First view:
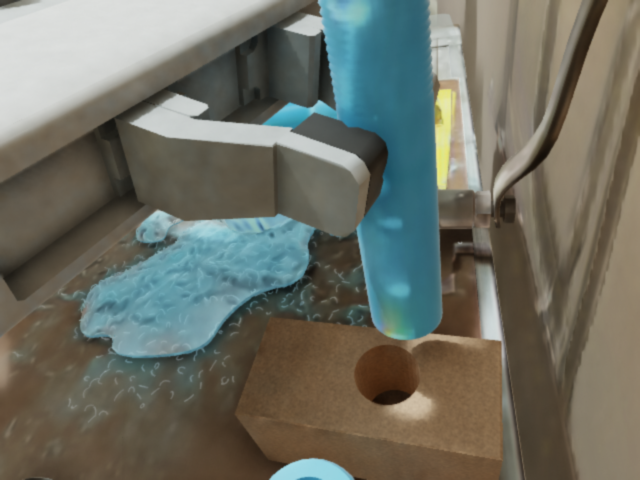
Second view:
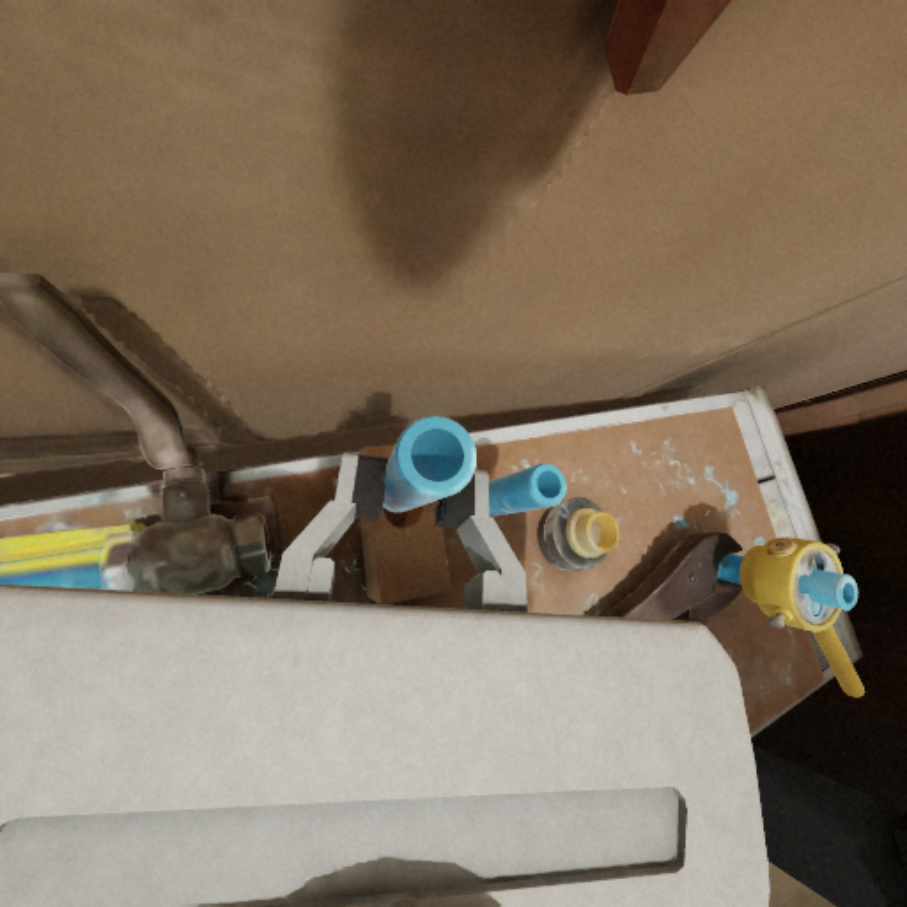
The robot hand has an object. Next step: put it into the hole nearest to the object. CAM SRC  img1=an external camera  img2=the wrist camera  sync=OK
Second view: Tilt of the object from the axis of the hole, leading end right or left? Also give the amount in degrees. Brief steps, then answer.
Leading end at [398, 490]
50 mm back along its center line: [412, 478]
If it were straight, that would be at [430, 472]
The difference has a component of 17.9 px left
At about 2.66 px/mm, that's 17.9 / 2.66 = 6.7 mm
Its back end leans asin(6.7 / 50) = 8° that way, so its leading end points right
Final answer: right, 8°
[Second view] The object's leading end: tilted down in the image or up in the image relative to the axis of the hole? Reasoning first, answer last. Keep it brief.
Leading end at [398, 490]
50 mm back along its center line: [412, 478]
If it were straight, that would be at [430, 472]
The difference has a component of 6.6 px down in the image
At about 2.72 px/mm, that's 6.6 / 2.72 = 2.4 mm
Its back end leans asin(2.4 / 50) = 3° that way, so its leading end points up in the image
Final answer: up
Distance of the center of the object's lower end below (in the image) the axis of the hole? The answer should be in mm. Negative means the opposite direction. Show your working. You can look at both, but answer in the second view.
Leading end at [398, 490], hole at [403, 507]
Gap along the axis ≈ 23.5 mm
Pushed straight in, it lands at [387, 496]
Its miss has a component of 10.5 px up in the image
Scale that way ≈ 1.87 px/mm
Offset = 10.5 / 1.87 = 5.6 mm
Final answer: -5.6
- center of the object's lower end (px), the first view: [406, 313]
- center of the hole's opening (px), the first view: [386, 373]
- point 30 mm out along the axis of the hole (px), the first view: [377, 321]
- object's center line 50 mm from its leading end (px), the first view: [390, 166]
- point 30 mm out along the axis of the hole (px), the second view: [419, 501]
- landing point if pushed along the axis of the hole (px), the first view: [410, 354]
